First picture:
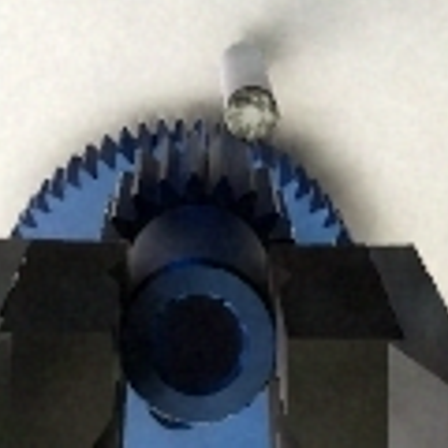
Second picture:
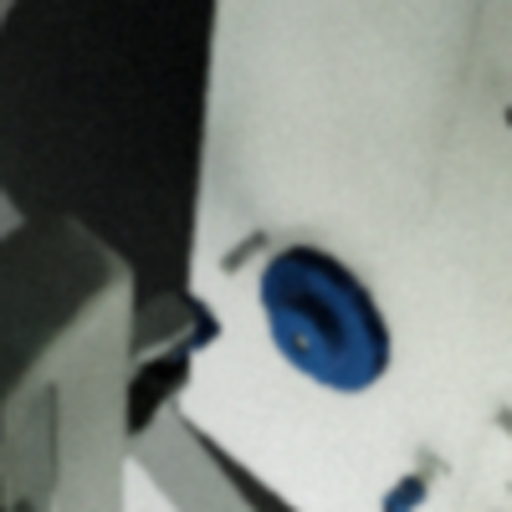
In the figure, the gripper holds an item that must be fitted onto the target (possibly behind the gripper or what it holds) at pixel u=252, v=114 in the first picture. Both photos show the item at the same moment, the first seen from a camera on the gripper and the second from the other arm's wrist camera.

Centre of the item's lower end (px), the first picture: [197, 224]
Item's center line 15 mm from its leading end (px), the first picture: [197, 304]
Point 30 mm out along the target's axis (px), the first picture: [275, 224]
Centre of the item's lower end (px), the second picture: [200, 315]
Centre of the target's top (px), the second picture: [225, 267]
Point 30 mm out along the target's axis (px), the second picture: [173, 308]
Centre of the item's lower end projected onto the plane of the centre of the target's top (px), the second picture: [233, 288]
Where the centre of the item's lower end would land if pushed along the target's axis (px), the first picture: [195, 152]
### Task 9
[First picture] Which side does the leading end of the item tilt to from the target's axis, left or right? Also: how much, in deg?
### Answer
0°
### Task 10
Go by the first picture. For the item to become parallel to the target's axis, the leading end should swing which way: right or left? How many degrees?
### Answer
0°
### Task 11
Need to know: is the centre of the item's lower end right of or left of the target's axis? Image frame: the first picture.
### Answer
Left
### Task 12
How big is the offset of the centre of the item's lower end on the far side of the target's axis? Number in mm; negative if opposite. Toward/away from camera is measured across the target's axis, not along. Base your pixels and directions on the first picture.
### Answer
4.5
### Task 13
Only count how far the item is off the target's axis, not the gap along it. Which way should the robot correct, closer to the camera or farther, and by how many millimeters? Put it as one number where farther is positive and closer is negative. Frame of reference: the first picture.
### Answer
-4.5 mm
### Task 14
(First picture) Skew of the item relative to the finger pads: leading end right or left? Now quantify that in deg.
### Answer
0°
